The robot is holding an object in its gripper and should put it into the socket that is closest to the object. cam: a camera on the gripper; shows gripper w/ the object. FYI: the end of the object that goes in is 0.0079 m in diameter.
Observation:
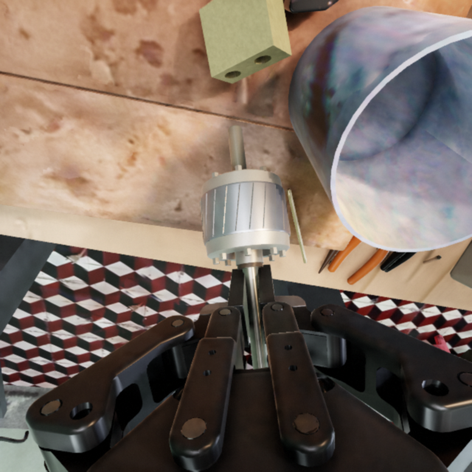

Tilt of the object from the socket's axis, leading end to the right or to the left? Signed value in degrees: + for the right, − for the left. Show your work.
Leading end at (234, 128)
50 mm back along its center line: (244, 215)
If it were straight, that would be at (250, 217)
The difference has a component of 5.4 px to the left
At about 1.84 px/mm, that's 5.4 / 1.84 = 2.9 mm
Its rear end leans asin(2.9 / 50) = 3° that way, so its leading end points to the right
=> +3

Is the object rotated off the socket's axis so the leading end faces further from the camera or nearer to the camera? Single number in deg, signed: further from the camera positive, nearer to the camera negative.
+17

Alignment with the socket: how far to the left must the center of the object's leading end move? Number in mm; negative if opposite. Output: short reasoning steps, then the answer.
Leading end at (234, 128), socket at (232, 74)
Gap along the axis ≈ 28.4 mm
Pushed straight in, it lands at (225, 76)
Its miss has a component of 7.7 px to the left
Scale that way ≈ 1.83 px/mm
Offset = 7.7 / 1.83 = 4.2 mm
=> -4.2

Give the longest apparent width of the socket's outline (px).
17 px

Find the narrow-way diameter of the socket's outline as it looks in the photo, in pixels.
7 px

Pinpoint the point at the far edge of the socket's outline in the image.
(233, 77)

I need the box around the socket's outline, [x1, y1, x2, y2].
[224, 71, 241, 78]

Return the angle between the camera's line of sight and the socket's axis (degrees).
69°

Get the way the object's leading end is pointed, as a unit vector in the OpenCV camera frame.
[-0.10, -0.97, 0.21]

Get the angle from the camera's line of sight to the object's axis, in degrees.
60°
